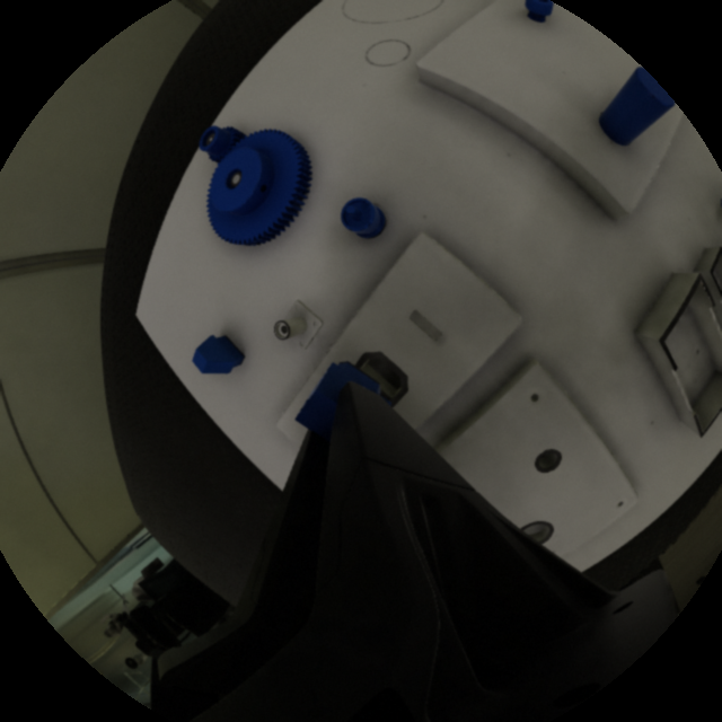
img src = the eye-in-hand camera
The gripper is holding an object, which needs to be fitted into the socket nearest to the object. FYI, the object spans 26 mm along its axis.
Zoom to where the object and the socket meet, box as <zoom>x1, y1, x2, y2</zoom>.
<zoom>320, 300, 440, 420</zoom>
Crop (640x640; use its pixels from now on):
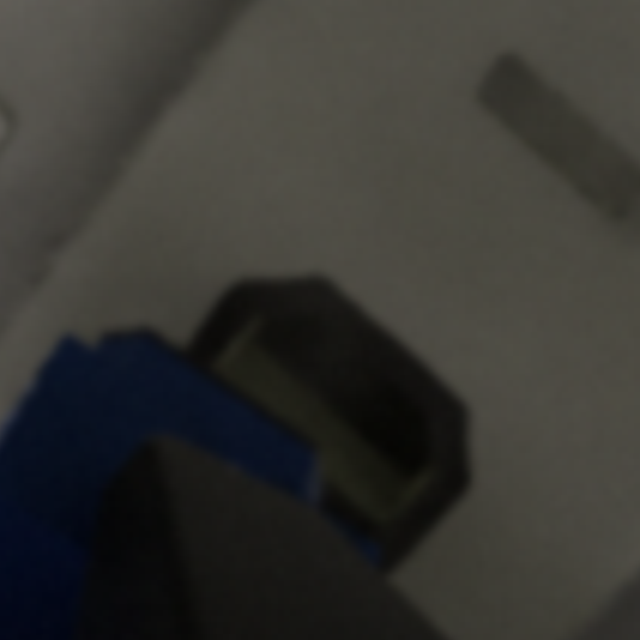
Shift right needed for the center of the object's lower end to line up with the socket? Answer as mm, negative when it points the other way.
3
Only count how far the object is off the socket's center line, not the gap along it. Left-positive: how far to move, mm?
-3 mm
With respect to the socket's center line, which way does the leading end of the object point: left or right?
Left
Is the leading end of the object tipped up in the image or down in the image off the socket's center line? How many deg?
Up, 8.6°
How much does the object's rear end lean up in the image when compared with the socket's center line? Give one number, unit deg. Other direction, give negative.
-8.6
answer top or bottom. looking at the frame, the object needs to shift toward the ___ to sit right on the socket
bottom
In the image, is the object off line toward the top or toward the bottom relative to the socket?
Toward the top
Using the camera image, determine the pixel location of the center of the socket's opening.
(332, 411)
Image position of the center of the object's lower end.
(198, 430)
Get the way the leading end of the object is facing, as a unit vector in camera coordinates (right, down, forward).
[0.16, -0.40, 0.90]
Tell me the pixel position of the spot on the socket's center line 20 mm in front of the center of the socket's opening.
(251, 504)
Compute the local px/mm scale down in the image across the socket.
12.5
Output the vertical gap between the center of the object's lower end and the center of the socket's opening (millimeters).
22 mm
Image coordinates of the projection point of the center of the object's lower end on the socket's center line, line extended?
(240, 517)
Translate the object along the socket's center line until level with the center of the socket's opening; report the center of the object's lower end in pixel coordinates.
(298, 338)
